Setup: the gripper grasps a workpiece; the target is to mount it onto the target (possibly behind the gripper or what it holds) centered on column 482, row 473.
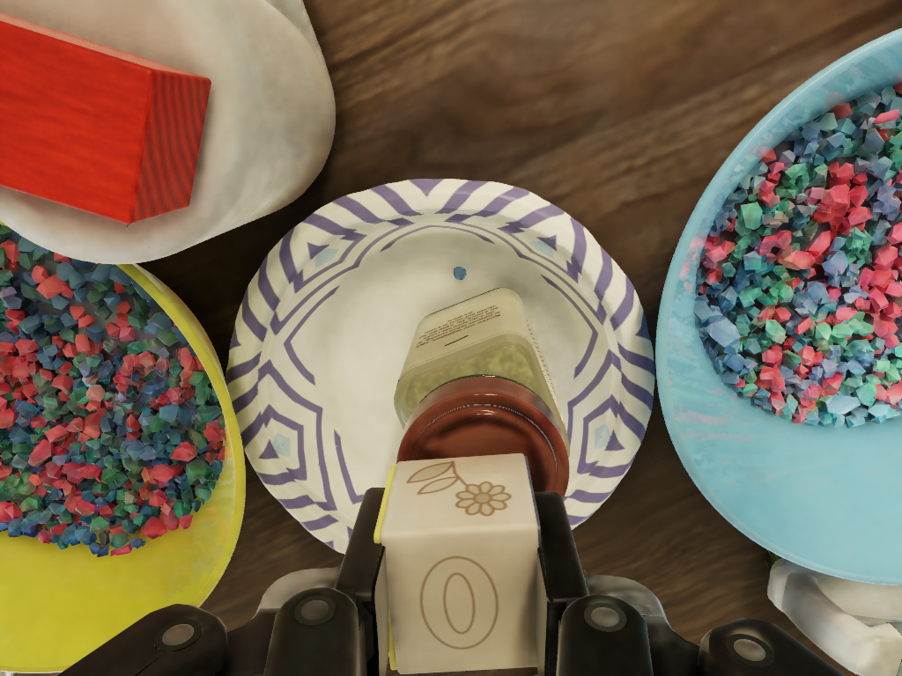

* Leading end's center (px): x=463, y=517
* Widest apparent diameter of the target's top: 175 px
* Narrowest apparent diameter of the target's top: 155 px
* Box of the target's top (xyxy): [395, 392, 569, 548]
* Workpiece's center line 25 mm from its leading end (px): x=463, y=586
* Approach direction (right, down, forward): [0.04, -0.30, 0.95]
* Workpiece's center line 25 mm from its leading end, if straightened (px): x=461, y=590
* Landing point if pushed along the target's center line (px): x=465, y=472
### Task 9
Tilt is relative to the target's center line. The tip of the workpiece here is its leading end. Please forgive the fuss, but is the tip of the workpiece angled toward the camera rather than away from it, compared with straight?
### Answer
No
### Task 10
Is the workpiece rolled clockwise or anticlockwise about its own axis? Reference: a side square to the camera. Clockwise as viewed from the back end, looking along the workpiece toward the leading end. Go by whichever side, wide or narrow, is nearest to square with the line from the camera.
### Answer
Anticlockwise
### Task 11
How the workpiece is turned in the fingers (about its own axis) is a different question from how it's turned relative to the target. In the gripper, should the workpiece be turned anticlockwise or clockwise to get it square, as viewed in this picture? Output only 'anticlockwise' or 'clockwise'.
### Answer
clockwise
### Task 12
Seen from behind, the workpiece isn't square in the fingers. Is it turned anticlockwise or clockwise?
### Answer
anticlockwise
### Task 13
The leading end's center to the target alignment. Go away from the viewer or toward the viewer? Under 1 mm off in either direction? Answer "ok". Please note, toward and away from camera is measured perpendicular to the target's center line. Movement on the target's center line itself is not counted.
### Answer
ok
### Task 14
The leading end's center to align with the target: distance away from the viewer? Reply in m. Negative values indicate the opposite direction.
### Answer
0.0002
